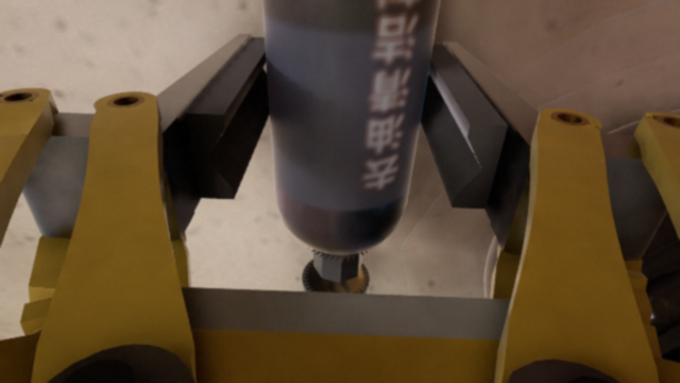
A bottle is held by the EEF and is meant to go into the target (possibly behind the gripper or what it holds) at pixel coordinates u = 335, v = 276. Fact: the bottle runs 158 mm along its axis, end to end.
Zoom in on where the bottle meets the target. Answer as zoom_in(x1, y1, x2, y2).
zoom_in(200, 140, 440, 380)
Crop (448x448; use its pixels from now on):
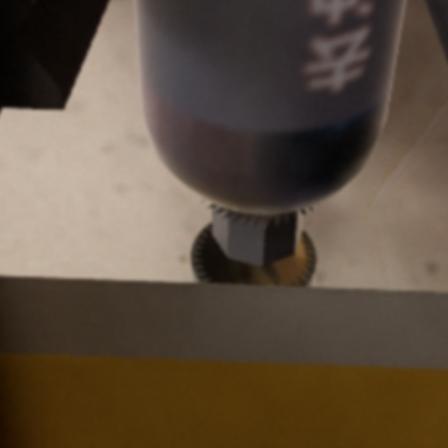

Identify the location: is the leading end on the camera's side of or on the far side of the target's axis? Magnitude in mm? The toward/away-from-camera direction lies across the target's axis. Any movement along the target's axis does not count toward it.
0 mm

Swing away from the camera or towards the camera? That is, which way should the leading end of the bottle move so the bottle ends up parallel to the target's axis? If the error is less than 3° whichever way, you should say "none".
none

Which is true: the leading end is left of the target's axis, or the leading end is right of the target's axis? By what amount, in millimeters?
1 mm right

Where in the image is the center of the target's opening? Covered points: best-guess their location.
(254, 254)

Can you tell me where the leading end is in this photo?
(257, 232)

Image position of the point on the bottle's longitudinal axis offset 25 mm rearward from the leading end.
(261, 147)

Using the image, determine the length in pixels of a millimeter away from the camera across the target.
3.2

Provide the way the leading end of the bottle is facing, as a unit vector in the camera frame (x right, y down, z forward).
[-0.04, 0.82, 0.58]

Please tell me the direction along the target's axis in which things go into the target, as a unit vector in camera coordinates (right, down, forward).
[-0.04, 0.81, 0.59]

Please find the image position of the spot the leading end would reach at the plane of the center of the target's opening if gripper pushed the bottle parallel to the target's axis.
(256, 254)

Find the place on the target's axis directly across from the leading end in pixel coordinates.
(254, 232)

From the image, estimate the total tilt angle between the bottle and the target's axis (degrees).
1
